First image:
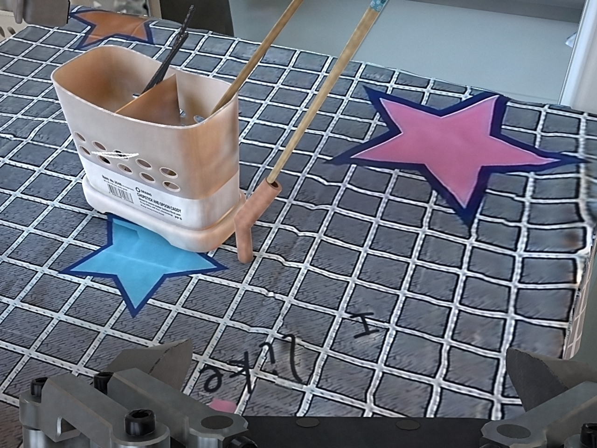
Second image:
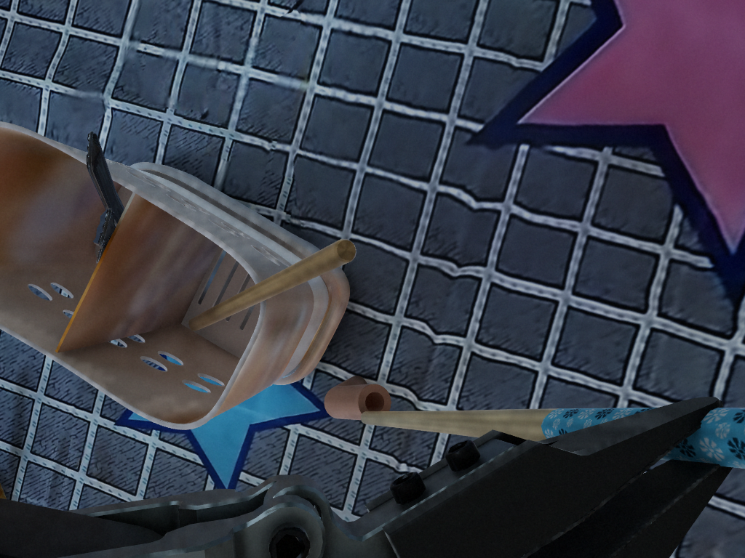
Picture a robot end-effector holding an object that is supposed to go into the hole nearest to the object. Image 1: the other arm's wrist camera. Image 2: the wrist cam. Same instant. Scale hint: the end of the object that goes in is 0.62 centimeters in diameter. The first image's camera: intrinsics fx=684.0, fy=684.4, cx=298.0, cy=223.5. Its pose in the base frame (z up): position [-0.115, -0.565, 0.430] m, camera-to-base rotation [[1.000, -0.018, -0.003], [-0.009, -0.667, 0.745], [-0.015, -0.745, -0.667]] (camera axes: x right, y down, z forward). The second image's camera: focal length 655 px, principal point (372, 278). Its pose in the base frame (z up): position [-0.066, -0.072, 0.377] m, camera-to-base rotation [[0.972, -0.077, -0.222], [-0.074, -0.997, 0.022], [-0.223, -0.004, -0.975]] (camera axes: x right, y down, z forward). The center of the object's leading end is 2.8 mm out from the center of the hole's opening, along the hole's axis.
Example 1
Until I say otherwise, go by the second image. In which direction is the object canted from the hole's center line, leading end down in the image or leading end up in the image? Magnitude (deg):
0°
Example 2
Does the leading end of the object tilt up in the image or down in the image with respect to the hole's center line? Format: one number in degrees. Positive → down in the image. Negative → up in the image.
0
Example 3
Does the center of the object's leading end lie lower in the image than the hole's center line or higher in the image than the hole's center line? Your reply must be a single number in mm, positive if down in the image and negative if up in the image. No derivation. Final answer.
7
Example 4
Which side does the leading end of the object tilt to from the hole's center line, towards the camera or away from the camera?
Away
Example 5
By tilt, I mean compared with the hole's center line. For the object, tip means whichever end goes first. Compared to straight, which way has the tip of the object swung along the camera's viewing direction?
Away from the camera
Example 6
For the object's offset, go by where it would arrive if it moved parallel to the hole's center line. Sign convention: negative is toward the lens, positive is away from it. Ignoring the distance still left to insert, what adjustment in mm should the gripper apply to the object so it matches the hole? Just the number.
5
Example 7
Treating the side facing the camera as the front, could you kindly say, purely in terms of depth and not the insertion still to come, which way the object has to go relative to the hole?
Toward the back
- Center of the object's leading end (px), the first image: (269, 181)
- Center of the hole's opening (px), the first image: (273, 183)
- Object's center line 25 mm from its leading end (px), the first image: (284, 157)
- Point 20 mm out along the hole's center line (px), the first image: (287, 166)
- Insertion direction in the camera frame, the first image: [-0.58, 0.68, 0.44]
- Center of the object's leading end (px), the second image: (366, 417)
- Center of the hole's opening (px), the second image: (374, 402)
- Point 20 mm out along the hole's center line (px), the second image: (393, 402)
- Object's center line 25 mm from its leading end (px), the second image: (382, 418)
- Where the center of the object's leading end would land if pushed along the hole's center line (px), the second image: (363, 417)
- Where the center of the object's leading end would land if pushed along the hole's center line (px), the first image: (267, 183)
